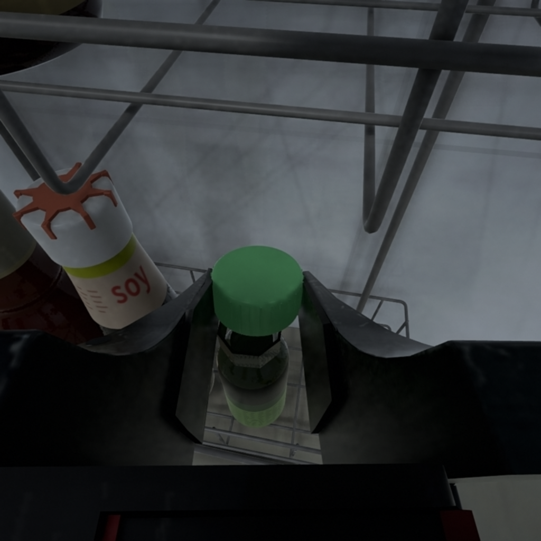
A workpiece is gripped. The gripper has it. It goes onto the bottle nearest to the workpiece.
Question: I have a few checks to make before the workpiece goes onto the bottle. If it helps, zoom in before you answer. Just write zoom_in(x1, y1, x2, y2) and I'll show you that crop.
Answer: zoom_in(190, 240, 340, 390)
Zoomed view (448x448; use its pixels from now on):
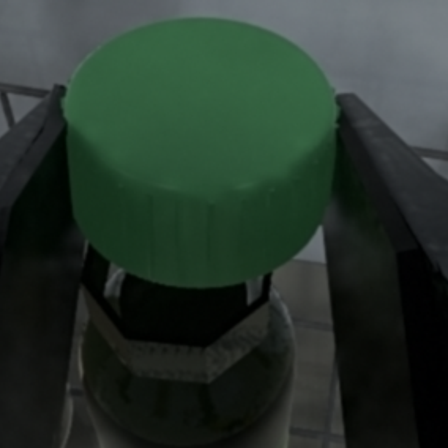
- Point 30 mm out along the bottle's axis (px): (169, 148)
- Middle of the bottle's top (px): (181, 254)
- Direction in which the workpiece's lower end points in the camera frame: [-0.03, 0.77, 0.64]
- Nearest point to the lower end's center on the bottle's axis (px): (175, 200)
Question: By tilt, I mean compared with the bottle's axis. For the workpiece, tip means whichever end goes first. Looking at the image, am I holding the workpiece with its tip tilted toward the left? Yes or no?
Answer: Yes
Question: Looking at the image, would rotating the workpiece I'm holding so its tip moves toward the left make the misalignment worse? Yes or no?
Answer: Yes
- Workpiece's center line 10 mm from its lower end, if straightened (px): (197, 149)
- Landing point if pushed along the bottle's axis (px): (203, 242)
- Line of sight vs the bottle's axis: 27°
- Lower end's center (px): (199, 187)
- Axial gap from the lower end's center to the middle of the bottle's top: 16.5 mm
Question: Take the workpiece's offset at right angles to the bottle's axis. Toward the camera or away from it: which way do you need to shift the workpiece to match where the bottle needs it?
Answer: Toward
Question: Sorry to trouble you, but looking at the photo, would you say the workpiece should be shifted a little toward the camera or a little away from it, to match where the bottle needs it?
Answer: toward
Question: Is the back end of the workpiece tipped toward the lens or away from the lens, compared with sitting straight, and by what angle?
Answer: Away from the lens, 13°
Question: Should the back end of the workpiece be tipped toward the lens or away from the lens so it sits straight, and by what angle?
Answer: Toward the lens, 13°
